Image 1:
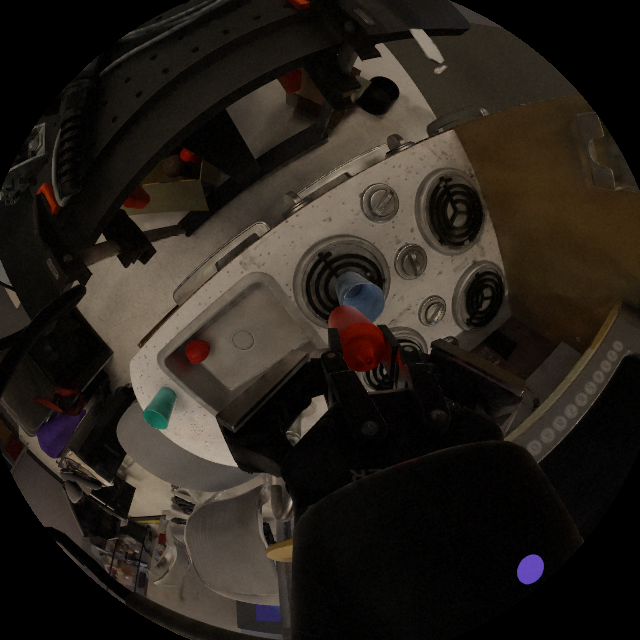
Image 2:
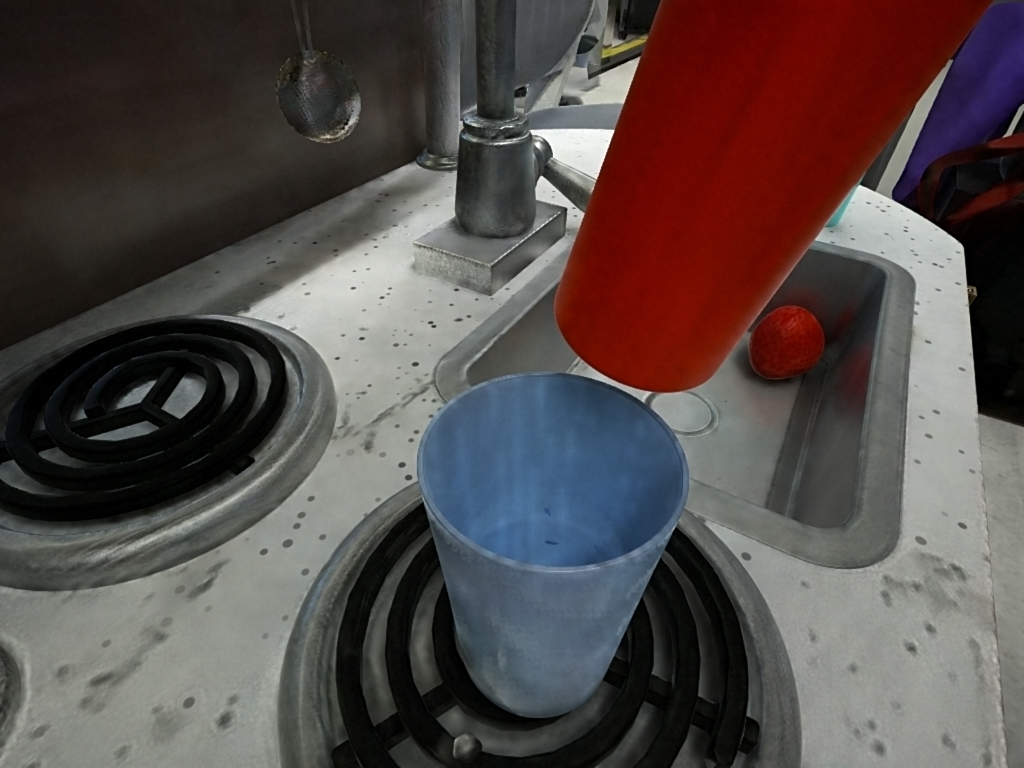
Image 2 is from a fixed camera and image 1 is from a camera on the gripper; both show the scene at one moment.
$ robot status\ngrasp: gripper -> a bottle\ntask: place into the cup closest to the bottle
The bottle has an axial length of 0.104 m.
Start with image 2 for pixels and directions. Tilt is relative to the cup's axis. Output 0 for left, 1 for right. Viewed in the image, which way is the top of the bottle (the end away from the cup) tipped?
1
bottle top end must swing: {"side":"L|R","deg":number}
{"side":"L","deg":12.8}
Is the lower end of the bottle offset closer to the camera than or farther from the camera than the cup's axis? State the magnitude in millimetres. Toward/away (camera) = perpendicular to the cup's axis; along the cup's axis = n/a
farther, 22.5 mm
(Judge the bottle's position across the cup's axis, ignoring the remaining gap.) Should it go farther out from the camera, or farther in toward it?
Farther in toward the camera, 22.5 mm.
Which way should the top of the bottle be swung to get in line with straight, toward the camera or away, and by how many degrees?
Away from the camera, 6.7°
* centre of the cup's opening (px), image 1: (363,304)
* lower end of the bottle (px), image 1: (345,321)
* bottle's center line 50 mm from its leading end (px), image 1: (353,335)
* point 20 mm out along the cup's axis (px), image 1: (370,312)
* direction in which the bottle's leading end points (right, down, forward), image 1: [-0.03, -0.21, 0.98]
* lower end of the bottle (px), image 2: (635,329)
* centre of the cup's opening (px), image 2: (551,454)
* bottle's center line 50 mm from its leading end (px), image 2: (785,48)
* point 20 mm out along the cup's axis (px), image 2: (560,367)
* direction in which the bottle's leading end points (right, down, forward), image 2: [-0.22, 0.64, 0.74]
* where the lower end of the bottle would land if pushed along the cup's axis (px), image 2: (624,386)
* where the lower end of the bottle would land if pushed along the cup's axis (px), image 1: (341,315)
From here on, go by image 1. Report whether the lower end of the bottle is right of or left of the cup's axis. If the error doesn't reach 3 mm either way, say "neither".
left
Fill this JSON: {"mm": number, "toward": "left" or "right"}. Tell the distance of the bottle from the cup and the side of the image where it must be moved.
{"mm": 23.0, "toward": "right"}
